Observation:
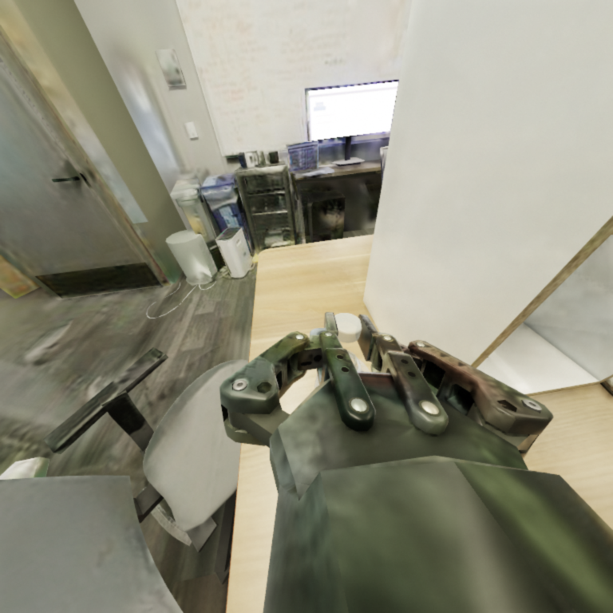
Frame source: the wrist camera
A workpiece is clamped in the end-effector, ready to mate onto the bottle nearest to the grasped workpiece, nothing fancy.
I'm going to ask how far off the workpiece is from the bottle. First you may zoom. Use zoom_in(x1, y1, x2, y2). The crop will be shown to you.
zoom_in(300, 290, 400, 390)
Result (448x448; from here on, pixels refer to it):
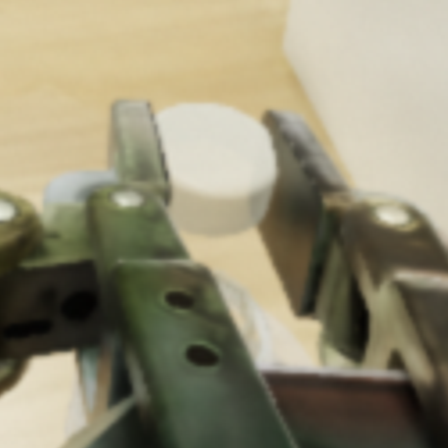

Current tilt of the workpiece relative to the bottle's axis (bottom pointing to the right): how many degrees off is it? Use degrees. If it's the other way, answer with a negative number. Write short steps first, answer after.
Bottom at (202, 186)
10 mm back along its center line: (211, 148)
If it were straight, that would be at (205, 151)
The difference has a component of 5.2 px to the right
At about 5.6 px/mm, that's 5.2 / 5.6 = 0.9 mm
Its top leans asin(0.9 / 10) = 5° that way, so its bottom points to the left
Answer: -5

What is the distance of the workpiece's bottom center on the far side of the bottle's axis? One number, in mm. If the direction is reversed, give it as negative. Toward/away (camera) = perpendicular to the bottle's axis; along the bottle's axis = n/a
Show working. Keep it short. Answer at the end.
Bottom at (202, 186), bottle at (208, 306)
Gap along the axis ≈ 35.8 mm
Pushed straight on, it lands at (192, 291)
Its miss has a component of 12.5 px further from the camera
Scale that way ≈ 3.95 px/mm
Offset = 12.5 / 3.95 = 3.2 mm
Answer: 3.2

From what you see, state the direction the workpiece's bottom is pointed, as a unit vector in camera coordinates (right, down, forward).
[-0.04, 0.78, 0.62]

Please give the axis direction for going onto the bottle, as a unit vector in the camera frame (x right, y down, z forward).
[0.07, 0.73, 0.68]
